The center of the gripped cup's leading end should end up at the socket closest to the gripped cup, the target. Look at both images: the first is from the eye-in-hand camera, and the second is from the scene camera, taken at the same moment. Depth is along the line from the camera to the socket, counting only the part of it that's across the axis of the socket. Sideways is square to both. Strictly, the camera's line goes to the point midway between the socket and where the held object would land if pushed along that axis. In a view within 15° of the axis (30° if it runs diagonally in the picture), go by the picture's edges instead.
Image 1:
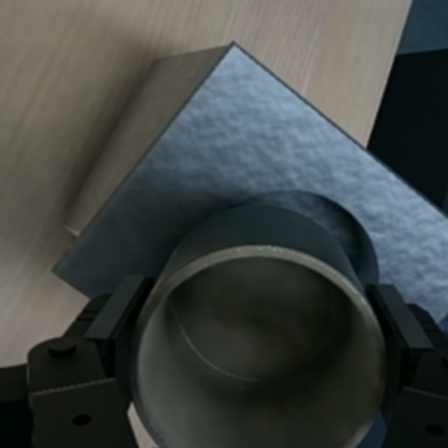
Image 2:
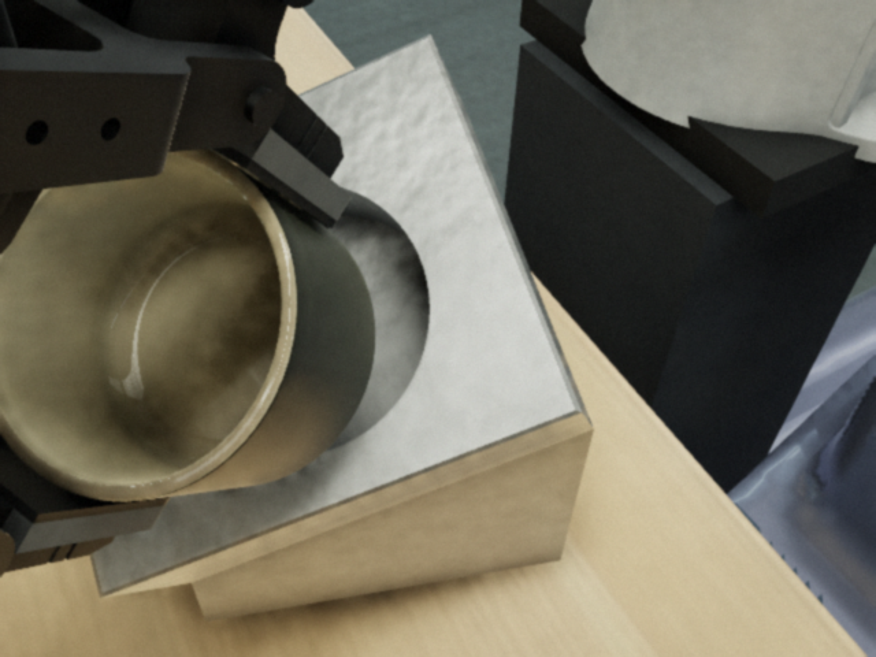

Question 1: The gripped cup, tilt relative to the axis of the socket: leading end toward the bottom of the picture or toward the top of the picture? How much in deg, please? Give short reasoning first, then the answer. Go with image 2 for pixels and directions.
Leading end at (242, 342)
30 mm back along its center line: (156, 321)
If it were straight, that would be at (163, 310)
The difference has a component of 12.7 px toward the bottom of the picture
At about 6.21 px/mm, that's 12.7 / 6.21 = 2.0 mm
Its rear end leans asin(2.0 / 30) = 4° that way, so its leading end points toward the top of the picture
Final answer: Up, 4°
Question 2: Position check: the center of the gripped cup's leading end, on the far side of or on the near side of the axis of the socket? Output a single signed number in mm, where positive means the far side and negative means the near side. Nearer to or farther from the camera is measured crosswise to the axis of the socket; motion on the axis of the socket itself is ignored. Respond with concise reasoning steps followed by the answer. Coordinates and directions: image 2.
Image 2: leading end at (242, 342), socket at (293, 316)
Image 1: leading end at (258, 299), socket at (285, 282)
Let g be the gap along the axis, d the offset away from image 2's camera, and s the offset downward in image 2
s ≈ 9.0 mm
In image 2 it looks 6.3 mm out along the axis: 0.42 g + 0.91 d - 0.05 s = 6.3
In image 1 it looks 2.3 mm out along the axis: 0.38 g - 0.91 d - 0.16 s = 2.3
Solving: g = 13.1 mm, d = 1.4 mm
Final answer: 1.4
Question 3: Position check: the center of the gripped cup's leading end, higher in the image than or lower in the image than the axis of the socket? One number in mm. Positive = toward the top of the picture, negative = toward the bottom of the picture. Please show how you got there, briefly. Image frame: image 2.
Leading end at (242, 342), socket at (293, 316)
Gap along the axis ≈ 13.1 mm
Pushed straight in, it lands at (269, 353)
Its miss has a component of 43.5 px toward the bottom of the picture
Scale that way ≈ 4.83 px/mm
Offset = 43.5 / 4.83 = 9.0 mm
Final answer: -9.0
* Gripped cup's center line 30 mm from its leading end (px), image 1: (257, 351)
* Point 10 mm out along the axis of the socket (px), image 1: (289, 295)
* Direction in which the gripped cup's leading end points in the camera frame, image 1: [-0.01, -0.14, 0.99]
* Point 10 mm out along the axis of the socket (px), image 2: (274, 306)
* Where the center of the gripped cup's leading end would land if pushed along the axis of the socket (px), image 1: (256, 281)
